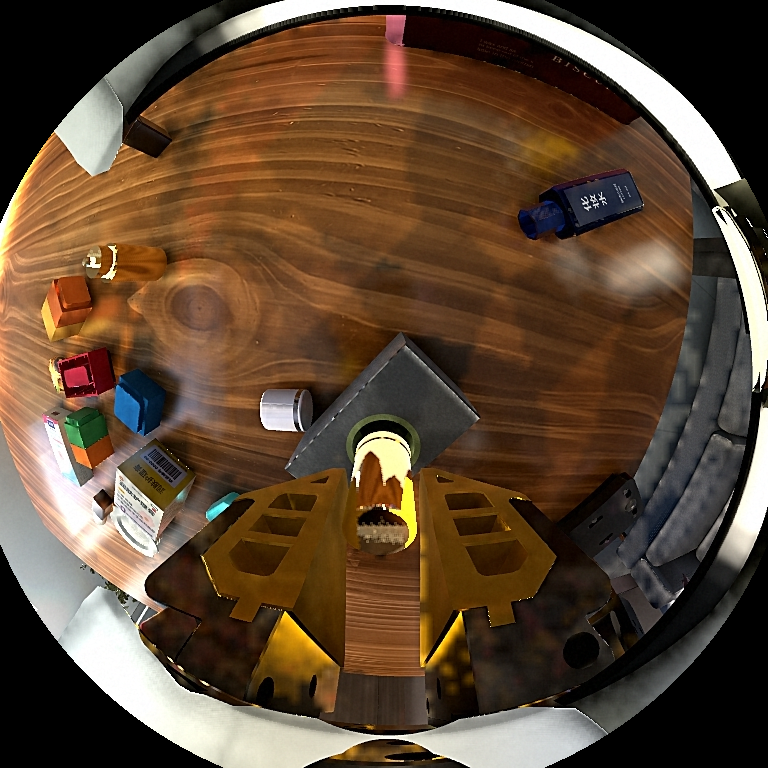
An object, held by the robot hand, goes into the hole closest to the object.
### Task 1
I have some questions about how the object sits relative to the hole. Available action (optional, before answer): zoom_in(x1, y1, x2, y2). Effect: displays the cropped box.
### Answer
zoom_in(240, 360, 450, 570)
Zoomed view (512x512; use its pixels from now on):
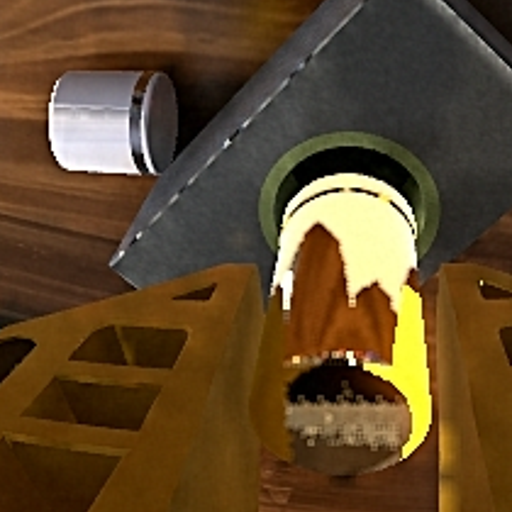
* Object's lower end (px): (349, 232)
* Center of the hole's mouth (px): (349, 214)
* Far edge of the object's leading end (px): (347, 285)
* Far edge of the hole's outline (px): (347, 276)
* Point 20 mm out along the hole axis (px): (347, 282)
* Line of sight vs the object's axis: 32°
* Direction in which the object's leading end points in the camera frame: [0.02, -0.31, 0.95]
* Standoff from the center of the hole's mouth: 9 mm
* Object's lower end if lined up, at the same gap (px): (348, 242)
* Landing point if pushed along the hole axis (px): (349, 205)
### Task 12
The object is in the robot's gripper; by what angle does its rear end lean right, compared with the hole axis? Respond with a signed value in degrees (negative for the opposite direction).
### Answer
0
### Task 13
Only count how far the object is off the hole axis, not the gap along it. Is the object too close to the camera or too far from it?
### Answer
Too close
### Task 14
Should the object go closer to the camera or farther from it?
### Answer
Farther
